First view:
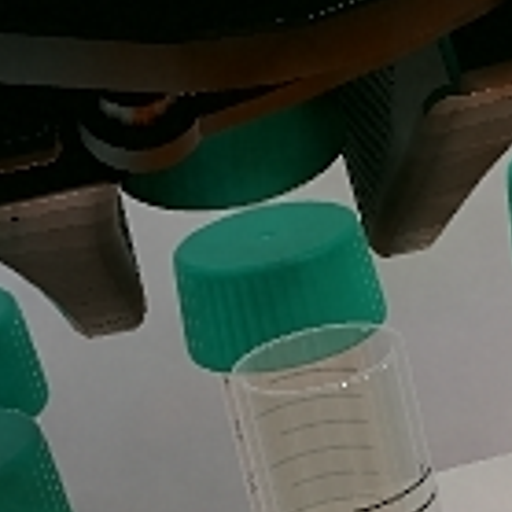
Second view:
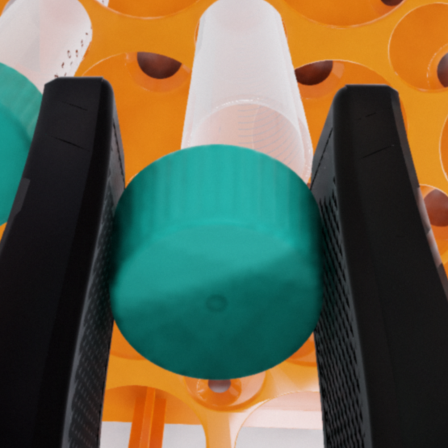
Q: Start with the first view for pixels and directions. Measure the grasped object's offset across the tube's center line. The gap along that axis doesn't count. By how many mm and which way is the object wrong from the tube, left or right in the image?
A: 3.4 mm left
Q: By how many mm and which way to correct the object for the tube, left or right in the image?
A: 3.4 mm right
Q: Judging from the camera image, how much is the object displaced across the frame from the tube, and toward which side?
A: 3.4 mm toward the left
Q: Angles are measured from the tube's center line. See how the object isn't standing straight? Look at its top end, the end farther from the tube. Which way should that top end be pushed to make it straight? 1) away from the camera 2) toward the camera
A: 1
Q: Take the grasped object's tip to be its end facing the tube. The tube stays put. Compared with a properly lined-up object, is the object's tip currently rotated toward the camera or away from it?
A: The tip is rotated 11° away from the camera.
